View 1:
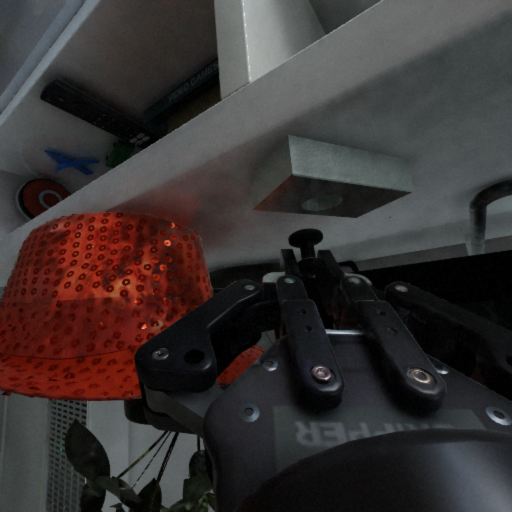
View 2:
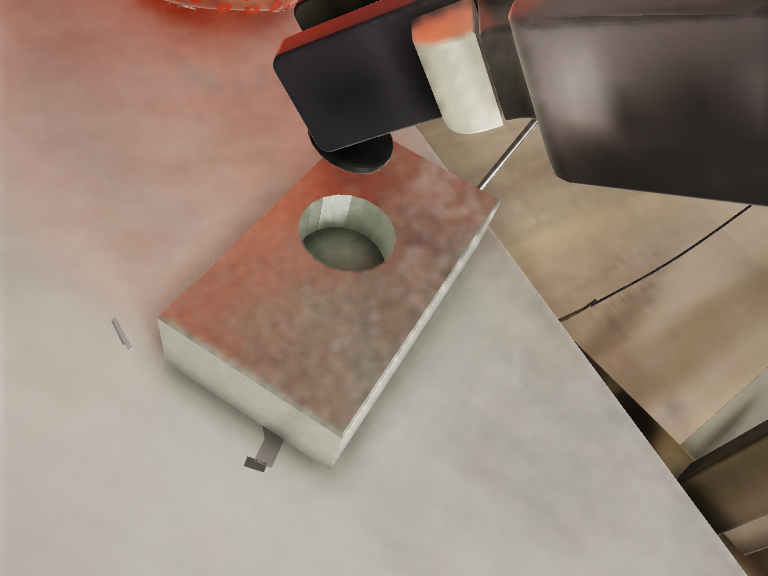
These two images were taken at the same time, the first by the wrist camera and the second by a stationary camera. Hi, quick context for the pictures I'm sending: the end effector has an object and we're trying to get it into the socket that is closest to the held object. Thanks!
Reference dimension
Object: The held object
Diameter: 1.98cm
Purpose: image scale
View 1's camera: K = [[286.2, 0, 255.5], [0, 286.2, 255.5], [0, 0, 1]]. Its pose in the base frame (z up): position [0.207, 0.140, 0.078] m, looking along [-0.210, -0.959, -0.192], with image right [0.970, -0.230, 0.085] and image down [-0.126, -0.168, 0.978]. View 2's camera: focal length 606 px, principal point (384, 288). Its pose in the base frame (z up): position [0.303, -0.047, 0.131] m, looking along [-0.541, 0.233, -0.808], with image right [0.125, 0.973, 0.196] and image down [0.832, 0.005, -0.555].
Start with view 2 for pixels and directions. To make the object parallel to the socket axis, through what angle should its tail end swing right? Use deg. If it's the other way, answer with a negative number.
-12

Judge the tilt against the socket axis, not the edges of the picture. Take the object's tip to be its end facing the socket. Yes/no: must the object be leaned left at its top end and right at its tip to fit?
yes

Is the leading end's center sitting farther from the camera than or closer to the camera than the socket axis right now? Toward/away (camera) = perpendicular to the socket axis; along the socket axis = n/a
Farther

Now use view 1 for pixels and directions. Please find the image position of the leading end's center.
(305, 236)

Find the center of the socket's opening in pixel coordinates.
(322, 203)

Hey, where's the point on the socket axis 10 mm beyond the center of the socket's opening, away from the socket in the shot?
(324, 219)

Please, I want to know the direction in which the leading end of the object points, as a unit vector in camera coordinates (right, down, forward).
[-0.08, -0.92, 0.39]

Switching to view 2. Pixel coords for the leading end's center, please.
(348, 141)

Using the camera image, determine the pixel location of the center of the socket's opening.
(347, 231)

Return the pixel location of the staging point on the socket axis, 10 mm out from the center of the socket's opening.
(354, 203)

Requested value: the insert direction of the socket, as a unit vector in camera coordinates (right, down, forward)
[-0.20, 0.55, 0.81]

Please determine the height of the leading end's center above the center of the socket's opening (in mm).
17.6

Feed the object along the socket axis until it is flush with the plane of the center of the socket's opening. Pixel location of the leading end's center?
(338, 194)

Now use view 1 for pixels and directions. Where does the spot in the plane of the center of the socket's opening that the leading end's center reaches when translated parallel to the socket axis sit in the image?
(301, 207)
